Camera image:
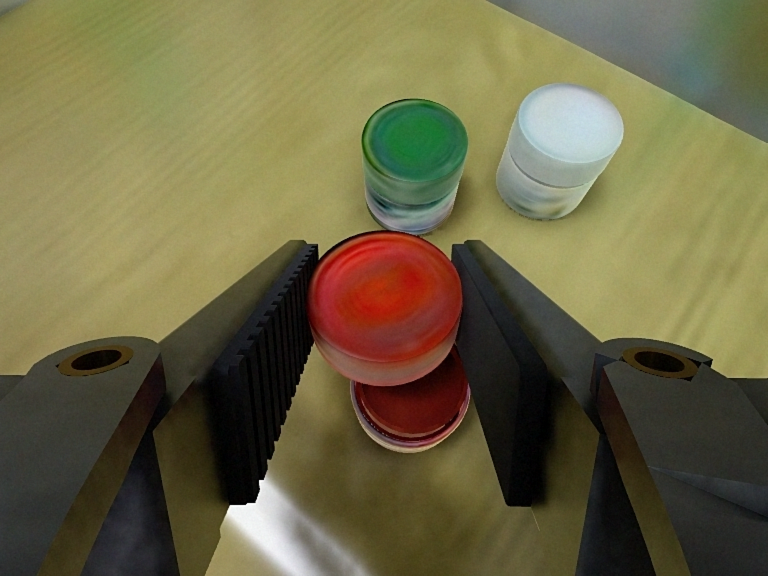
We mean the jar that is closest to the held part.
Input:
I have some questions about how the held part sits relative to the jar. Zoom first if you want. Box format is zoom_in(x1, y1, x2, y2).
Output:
zoom_in(230, 180, 520, 470)
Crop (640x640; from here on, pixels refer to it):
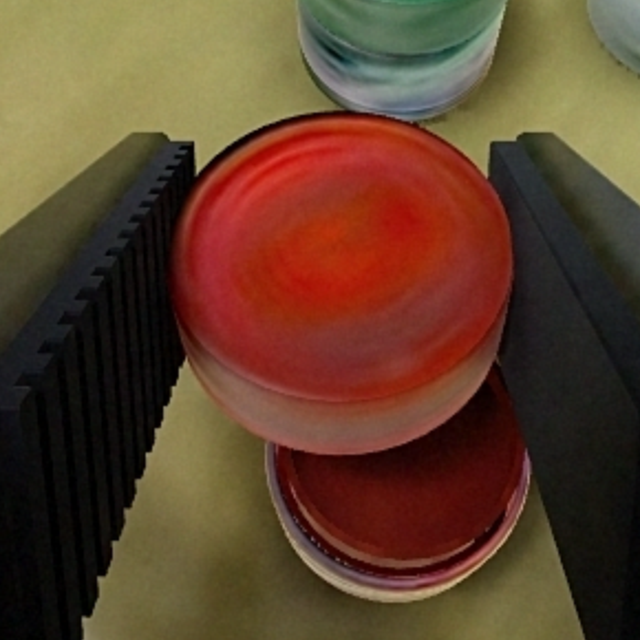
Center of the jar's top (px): (402, 432)
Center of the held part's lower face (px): (340, 303)
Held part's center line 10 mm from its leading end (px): (339, 251)
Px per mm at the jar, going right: 8.8
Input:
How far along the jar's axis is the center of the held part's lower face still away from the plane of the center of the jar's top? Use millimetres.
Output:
Can't tell exactly when looking along the axis: about 5 to 18 mm. A look from the side would help.
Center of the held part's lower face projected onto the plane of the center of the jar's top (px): (340, 346)
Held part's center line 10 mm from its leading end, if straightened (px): (340, 267)
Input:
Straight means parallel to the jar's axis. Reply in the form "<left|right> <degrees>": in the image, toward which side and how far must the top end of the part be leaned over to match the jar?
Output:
right 2
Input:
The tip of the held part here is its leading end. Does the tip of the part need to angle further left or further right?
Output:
Further left
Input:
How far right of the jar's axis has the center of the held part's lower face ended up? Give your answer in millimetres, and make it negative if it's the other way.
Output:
-8.2
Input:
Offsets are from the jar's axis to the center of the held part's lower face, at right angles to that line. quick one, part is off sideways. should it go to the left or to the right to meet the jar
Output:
to the right
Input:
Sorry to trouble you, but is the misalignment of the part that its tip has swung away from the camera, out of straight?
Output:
No
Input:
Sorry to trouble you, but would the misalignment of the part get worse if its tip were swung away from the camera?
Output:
No
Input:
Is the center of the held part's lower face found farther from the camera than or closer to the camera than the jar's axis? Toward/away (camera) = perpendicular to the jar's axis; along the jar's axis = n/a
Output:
Farther
